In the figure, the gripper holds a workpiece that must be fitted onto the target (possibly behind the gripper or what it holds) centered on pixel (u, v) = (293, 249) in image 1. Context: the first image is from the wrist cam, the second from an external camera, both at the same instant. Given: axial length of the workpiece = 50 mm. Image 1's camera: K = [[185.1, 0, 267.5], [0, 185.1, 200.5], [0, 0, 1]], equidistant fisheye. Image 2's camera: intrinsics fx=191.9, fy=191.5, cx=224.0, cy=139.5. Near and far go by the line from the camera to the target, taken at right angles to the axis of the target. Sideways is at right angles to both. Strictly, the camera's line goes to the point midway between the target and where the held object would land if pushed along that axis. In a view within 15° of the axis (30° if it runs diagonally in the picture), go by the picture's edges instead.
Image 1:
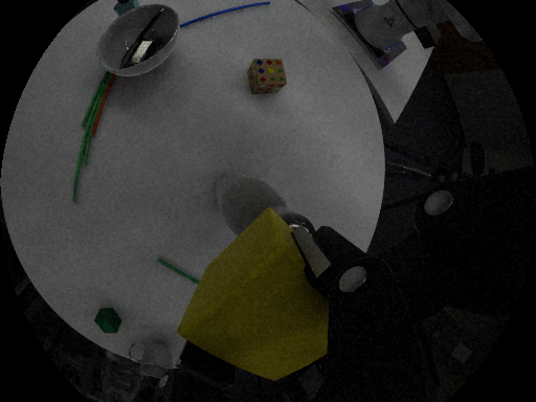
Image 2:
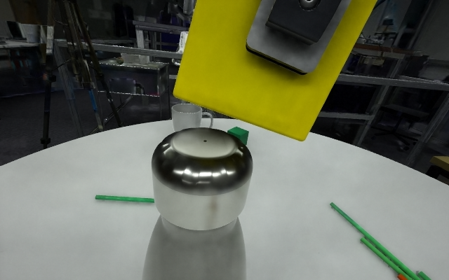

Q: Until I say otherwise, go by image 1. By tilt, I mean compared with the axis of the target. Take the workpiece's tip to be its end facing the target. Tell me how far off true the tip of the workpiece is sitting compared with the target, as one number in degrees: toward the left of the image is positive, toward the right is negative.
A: -11°
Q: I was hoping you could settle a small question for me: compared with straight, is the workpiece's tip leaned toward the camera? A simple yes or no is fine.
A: No
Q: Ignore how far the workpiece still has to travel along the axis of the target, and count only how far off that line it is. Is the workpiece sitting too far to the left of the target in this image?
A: Yes
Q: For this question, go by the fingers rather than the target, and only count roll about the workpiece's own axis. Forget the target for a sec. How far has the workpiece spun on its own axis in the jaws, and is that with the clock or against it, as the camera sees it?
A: 2 degrees against the clock
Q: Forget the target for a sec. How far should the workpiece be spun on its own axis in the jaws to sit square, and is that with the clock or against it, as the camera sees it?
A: 2 degrees with the clock
